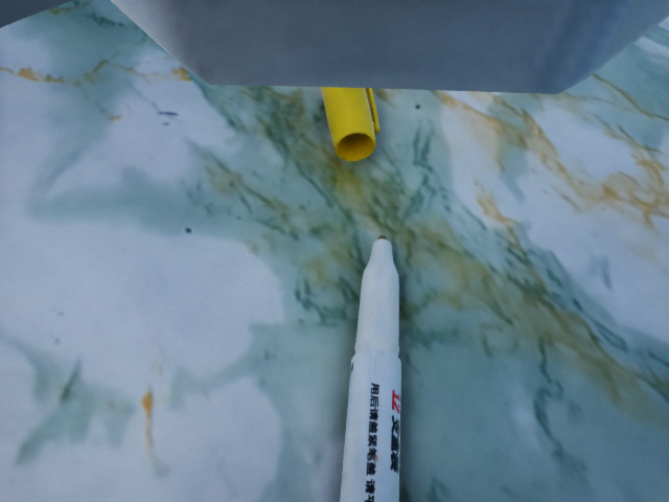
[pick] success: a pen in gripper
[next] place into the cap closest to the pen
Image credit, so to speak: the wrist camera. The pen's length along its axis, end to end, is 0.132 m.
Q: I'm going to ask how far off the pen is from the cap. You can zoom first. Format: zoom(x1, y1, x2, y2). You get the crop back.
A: zoom(250, 40, 560, 350)
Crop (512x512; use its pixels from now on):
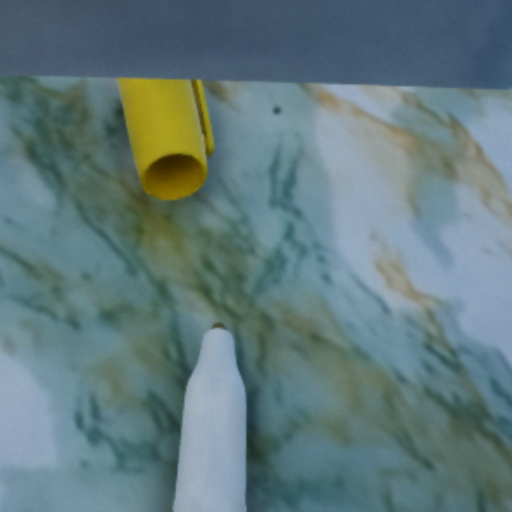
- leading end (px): [219, 323]
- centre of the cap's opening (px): [174, 176]
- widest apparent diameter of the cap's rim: 60 px
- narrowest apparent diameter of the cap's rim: 43 px
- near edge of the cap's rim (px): [169, 155]
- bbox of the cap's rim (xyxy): [144, 154, 204, 198]
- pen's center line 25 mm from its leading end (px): [211, 476]
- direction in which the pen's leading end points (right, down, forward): [0.09, -0.79, 0.61]
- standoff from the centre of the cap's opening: 27.4 mm
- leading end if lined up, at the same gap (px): [203, 315]
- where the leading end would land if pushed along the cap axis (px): [188, 185]
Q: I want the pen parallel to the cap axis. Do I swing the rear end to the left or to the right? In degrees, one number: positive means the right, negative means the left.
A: +12
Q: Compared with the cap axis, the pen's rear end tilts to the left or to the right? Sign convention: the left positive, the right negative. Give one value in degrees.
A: +12
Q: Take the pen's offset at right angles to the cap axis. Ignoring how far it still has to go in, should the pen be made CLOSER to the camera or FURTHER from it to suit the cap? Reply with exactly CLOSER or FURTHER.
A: CLOSER
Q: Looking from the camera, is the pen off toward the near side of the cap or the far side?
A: Far side
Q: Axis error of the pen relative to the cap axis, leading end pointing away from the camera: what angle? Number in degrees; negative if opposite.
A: +4
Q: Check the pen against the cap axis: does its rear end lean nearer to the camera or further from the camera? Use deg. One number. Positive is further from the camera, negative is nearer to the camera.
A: -4
